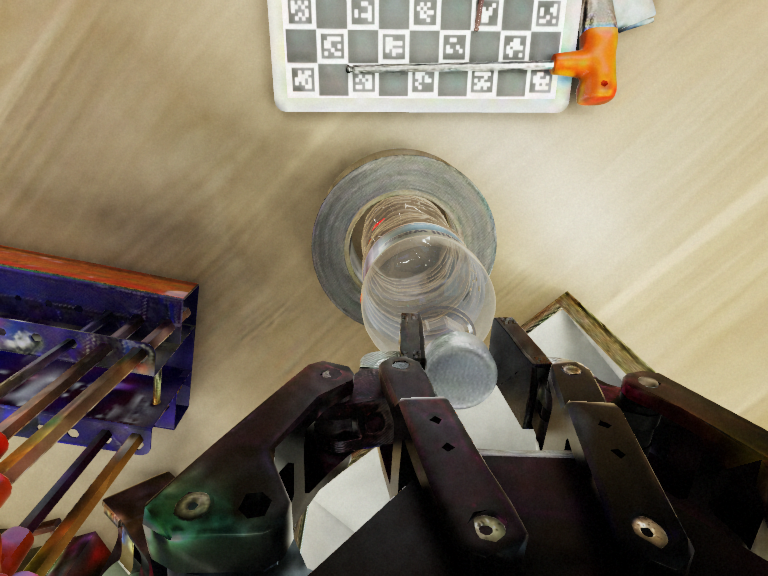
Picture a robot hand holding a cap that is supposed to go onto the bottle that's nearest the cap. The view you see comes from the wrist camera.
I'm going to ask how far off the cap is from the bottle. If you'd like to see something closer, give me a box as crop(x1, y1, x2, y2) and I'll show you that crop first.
crop(380, 300, 510, 430)
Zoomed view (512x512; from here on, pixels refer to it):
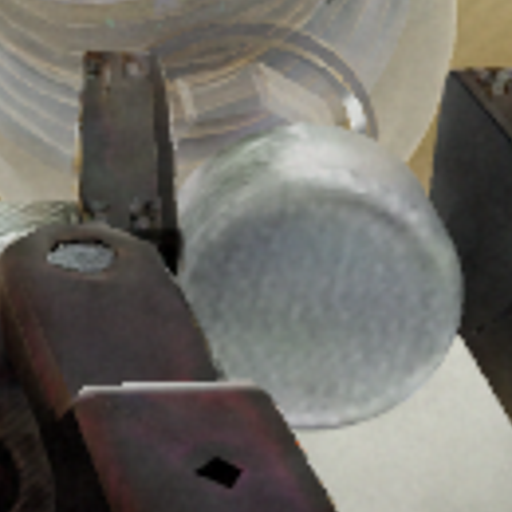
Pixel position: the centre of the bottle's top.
(243, 194)
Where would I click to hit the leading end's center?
(298, 251)
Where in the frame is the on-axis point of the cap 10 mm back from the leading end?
(318, 312)
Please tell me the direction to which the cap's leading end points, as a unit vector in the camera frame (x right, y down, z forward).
[-0.03, -0.38, 0.93]
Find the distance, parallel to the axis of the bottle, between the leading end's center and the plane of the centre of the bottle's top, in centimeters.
1.02 cm
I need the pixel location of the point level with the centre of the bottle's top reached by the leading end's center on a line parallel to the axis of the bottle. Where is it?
(280, 197)
